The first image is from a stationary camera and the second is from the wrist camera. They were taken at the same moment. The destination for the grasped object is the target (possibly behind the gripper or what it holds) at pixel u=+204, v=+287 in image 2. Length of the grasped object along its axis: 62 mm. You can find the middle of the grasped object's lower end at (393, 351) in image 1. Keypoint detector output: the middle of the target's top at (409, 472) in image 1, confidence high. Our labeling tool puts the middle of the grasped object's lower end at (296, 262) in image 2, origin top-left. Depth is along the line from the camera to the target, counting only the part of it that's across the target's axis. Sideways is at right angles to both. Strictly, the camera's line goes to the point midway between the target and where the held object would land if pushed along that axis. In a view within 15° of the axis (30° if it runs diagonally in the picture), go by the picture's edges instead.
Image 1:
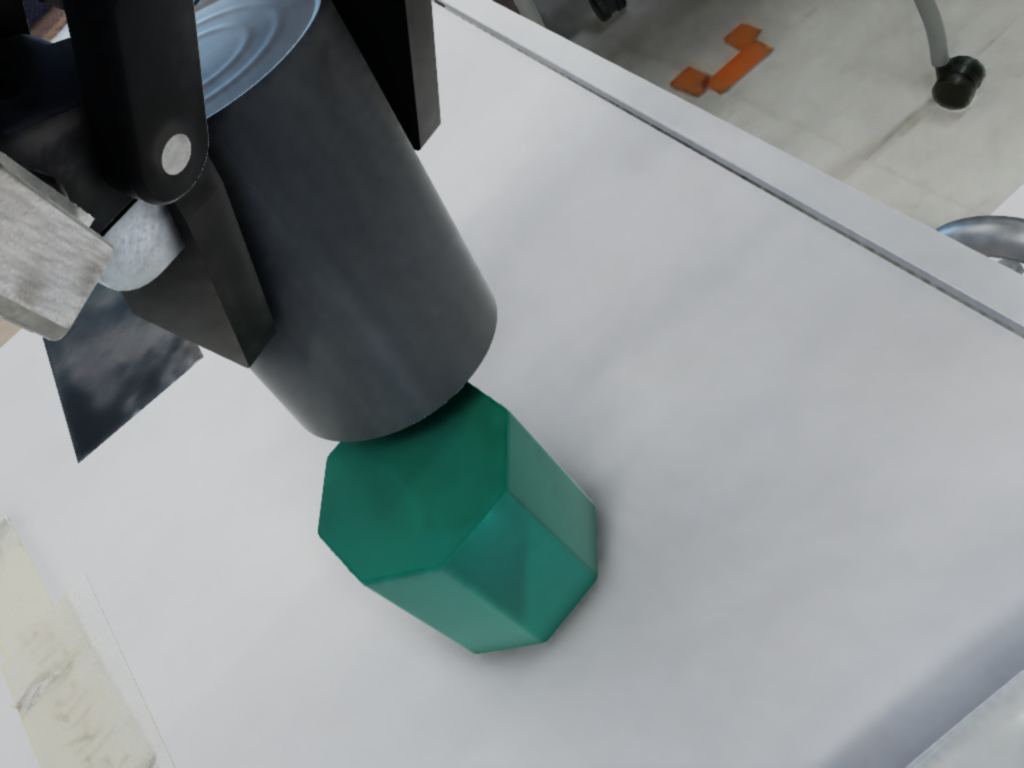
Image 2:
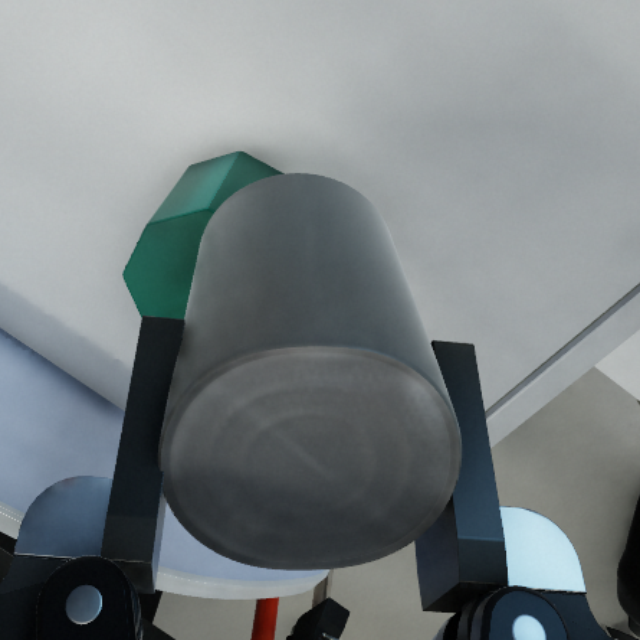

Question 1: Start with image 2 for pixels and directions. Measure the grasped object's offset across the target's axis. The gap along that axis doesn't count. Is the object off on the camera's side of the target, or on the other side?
the camera's side

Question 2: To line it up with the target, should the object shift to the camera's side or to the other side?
the other side

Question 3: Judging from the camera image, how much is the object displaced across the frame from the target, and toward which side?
17.5 mm toward the right

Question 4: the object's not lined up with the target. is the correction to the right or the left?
to the left

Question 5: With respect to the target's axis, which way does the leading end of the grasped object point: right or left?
left

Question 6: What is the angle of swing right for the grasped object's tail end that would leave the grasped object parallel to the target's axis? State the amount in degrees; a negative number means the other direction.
-8
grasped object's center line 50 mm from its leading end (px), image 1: (236, 131)
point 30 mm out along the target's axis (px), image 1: (304, 384)
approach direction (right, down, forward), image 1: [0.44, 0.51, 0.74]
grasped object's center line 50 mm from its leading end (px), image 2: (305, 414)
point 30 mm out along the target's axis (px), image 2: (169, 362)
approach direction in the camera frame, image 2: [0.15, -0.42, 0.90]
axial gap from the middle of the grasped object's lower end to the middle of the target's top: 4.1 mm
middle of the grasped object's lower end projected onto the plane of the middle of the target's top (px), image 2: (298, 253)
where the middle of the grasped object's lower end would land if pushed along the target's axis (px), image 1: (404, 363)
